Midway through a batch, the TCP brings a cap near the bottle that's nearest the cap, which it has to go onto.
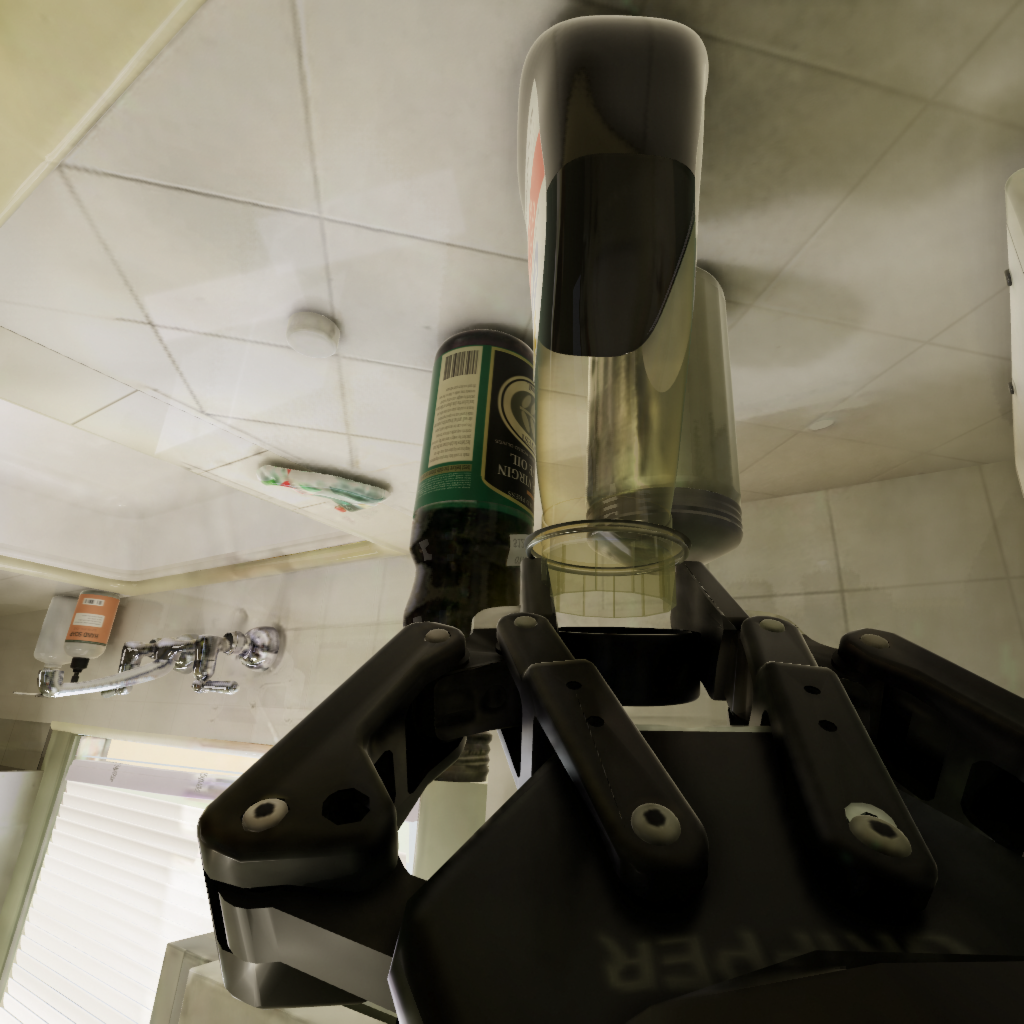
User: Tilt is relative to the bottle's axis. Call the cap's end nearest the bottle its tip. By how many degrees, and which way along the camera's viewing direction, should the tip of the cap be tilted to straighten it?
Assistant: 12° away from the camera

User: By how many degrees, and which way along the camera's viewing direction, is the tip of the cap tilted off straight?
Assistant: 12° toward the camera

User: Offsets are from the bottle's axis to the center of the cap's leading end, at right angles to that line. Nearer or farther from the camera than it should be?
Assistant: farther

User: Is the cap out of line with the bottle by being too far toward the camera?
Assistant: No
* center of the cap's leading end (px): (619, 629)
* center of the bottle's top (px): (605, 605)
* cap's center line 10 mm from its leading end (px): (619, 669)
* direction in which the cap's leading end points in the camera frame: [0.02, -0.99, 0.15]
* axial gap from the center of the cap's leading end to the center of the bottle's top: 5.3 mm
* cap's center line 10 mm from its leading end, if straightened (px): (619, 669)
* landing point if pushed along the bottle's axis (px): (618, 609)
